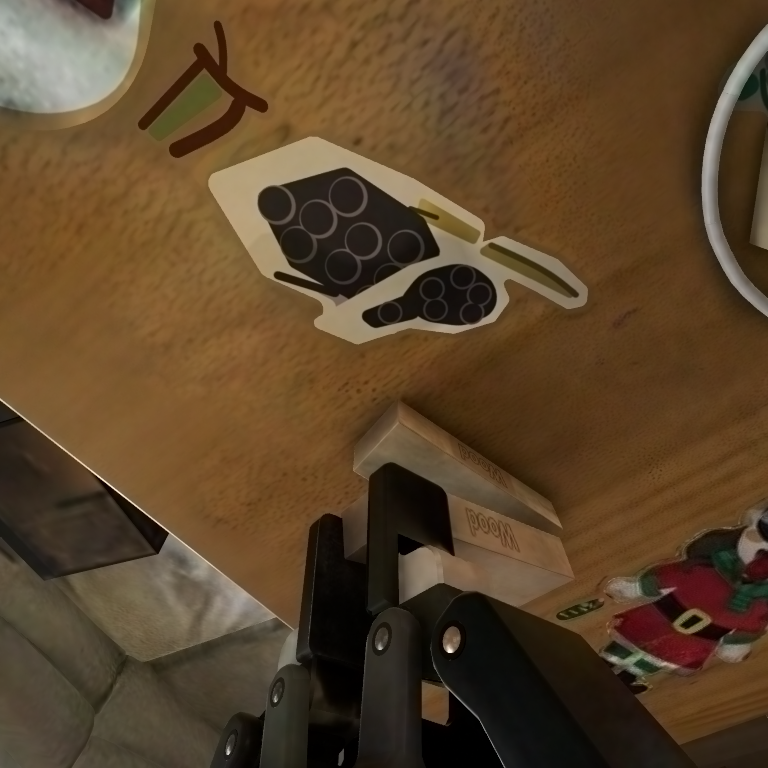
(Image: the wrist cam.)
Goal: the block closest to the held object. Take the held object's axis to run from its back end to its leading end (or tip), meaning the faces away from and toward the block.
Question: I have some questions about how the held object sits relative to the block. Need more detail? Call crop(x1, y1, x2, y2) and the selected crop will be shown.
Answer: crop(260, 350, 620, 710)
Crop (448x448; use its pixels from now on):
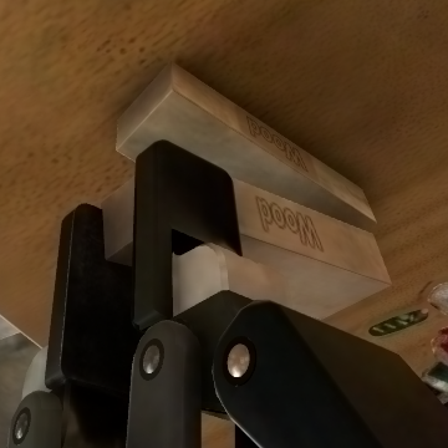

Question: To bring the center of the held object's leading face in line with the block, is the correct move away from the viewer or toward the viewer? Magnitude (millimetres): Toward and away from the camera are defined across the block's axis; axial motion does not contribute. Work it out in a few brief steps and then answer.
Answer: Leading end at (247, 219), block at (251, 188)
Gap along the axis ≈ 13.9 mm
Pushed straight on, it lands at (240, 182)
Its miss has a component of 7.7 px toward the viewer
Scale that way ≈ 2.82 px/mm
Offset = 7.7 / 2.82 = 2.7 mm
So: 2.7 mm away

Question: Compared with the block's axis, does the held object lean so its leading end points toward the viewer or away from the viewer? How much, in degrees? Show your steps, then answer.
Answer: If it were straight, the held object would be seen about 44° from end-on
It's seen about 62° from end-on
Its back end leans 62 - 44 = 18° away from the viewer, so its leading end points toward the viewer
So: 18 deg toward

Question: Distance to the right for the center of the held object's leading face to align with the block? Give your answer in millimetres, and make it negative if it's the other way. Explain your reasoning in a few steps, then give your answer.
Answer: Leading end at (247, 219), block at (251, 188)
Gap along the axis ≈ 13.9 mm
Pushed straight on, it lands at (240, 182)
Its miss has a component of 9.7 px to the left
Scale that way ≈ 3.68 px/mm
Offset = 9.7 / 3.68 = 2.6 mm
So: 2.6
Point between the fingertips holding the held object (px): (146, 195)
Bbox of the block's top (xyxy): [113, 87, 379, 273]
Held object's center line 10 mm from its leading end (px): (256, 256)
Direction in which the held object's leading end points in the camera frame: [-0.11, -0.71, 0.70]
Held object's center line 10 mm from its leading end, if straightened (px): (253, 249)
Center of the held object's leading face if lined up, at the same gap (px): (259, 225)
